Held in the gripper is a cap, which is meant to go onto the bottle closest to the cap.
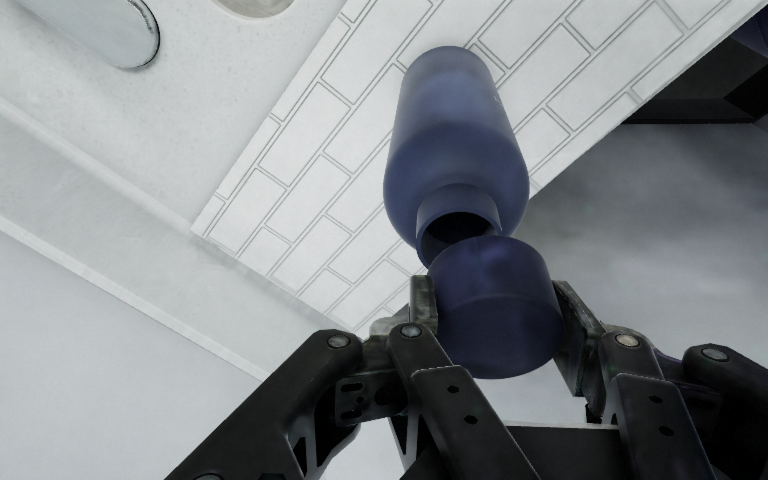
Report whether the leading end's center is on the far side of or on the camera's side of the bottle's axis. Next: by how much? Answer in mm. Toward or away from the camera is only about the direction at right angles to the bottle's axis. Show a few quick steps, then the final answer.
Leading end at (485, 279), bottle at (459, 245)
Gap along the axis ≈ 31.2 mm
Pushed straight on, it lands at (478, 232)
Its miss has a component of 11.0 px towards the camera
Scale that way ≈ 2.01 px/mm
Offset = 11.0 / 2.01 = 5.5 mm
Final answer: camera's side, 5.5 mm
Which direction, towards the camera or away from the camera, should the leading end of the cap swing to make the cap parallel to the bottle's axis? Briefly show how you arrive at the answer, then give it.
If it were straight, the cap would be seen about 39° from end-on
It's seen about 46° from end-on
Its rear end leans 46 - 39 = 7° away from the camera, so its leading end points towards the camera
Final answer: away
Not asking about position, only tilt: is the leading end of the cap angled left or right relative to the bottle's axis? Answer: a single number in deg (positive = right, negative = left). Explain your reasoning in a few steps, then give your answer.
Leading end at (485, 279)
20 mm back along its center line: (492, 323)
If it were straight, that would be at (491, 318)
The difference has a component of 1.0 px right
At about 3.17 px/mm, that's 1.0 / 3.17 = 0.3 mm
Its rear end leans asin(0.3 / 20) = 1° that way, so its leading end points left
Final answer: -1
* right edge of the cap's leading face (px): (547, 272)
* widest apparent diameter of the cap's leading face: 122 px
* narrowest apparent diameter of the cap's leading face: 85 px
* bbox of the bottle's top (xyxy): [416, 207, 503, 279]
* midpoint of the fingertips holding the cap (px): (485, 300)
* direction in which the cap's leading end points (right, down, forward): [0.04, -0.65, 0.76]
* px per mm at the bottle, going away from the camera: 2.0
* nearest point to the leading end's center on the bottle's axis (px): (463, 293)
